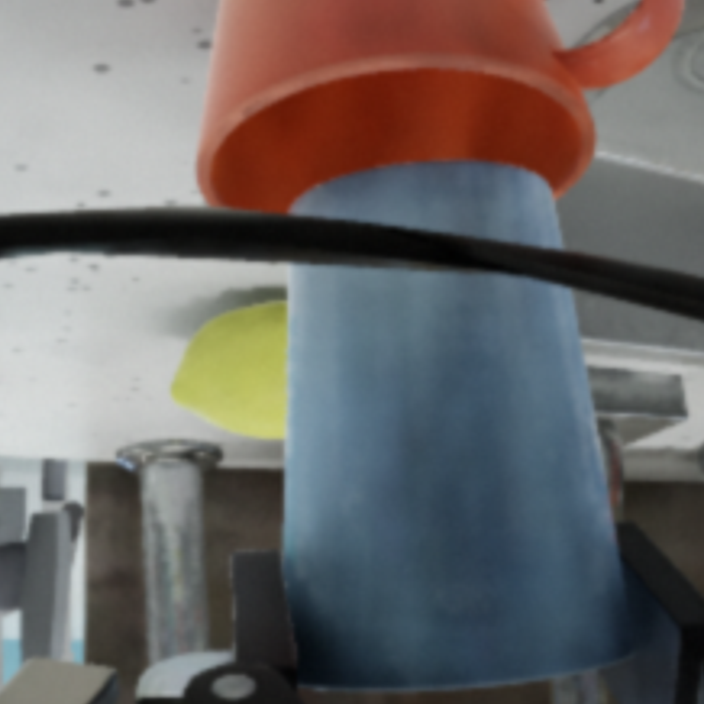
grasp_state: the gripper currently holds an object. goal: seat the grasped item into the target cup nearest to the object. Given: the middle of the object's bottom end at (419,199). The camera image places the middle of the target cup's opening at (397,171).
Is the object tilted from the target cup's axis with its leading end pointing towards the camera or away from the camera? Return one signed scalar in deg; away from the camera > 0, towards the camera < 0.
-10

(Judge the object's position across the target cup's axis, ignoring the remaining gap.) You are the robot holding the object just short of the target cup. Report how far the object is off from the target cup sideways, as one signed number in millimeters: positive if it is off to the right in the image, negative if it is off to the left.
+2.6 mm

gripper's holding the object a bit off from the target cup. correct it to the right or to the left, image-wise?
to the left

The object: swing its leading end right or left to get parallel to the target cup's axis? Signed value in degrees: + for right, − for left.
-1

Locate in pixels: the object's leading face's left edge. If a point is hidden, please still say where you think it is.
(287,212)

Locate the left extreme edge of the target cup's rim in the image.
(214,193)

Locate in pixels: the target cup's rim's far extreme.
(407,245)

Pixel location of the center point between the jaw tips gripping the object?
(437,581)

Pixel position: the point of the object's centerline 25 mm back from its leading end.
(435,372)

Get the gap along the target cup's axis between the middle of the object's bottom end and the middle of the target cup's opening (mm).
4.9

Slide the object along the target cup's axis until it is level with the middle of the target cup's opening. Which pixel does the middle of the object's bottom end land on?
(415,169)

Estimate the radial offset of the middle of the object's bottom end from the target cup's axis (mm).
2.6
